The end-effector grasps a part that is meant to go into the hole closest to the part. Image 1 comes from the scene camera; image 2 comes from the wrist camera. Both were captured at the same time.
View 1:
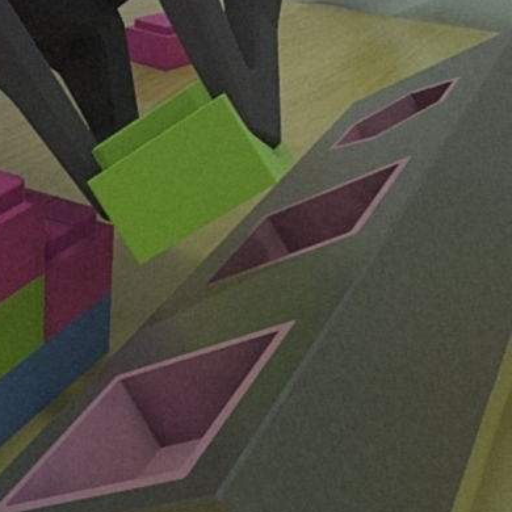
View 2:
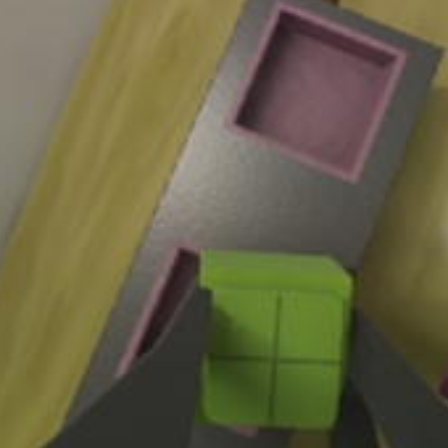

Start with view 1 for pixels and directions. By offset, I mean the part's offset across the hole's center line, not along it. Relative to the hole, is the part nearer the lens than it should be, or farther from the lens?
Nearer
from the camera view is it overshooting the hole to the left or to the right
to the left
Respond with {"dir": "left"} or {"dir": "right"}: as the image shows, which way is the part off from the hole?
{"dir": "left"}
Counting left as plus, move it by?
-13.3 mm
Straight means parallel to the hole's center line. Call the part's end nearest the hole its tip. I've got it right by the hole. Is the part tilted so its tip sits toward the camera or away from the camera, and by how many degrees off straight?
Tip toward the camera, 6°
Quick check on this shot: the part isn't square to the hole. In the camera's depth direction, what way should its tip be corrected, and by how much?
Away from the camera, 6°
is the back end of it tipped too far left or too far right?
left
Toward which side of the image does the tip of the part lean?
Right
